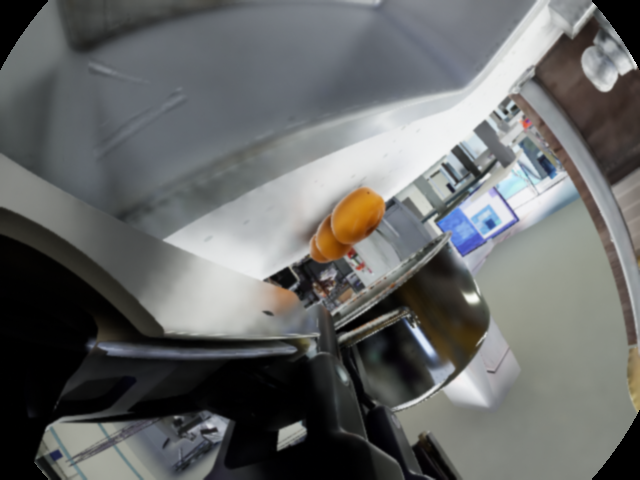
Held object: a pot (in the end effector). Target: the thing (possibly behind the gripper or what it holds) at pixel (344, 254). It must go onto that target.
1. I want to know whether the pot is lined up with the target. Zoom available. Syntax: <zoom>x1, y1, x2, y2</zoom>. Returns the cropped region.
<zoom>220, 130, 480, 390</zoom>
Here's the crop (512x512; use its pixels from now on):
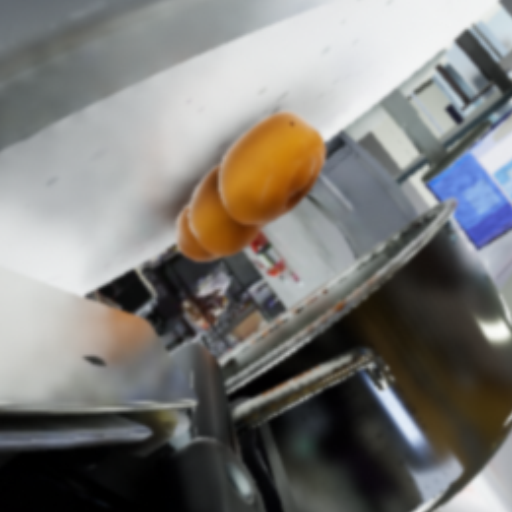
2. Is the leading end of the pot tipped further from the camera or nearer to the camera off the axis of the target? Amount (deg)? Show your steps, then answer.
If it were straight, the pot would be seen about 97° from end-on
It's seen about 93° from end-on
Its rear end leans 97 - 93 = 4° nearer to the camera, so its leading end points further from the camera
=> further, 4 degrees
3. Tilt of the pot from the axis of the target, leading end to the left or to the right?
right
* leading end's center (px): (292, 316)
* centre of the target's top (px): (244, 245)
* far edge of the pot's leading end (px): (287, 309)
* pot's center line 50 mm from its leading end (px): (373, 430)
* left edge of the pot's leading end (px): (136, 419)
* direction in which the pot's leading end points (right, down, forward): [-0.57, -0.80, 0.22]
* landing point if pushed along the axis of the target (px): (241, 249)
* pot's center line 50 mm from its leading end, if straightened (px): (375, 425)
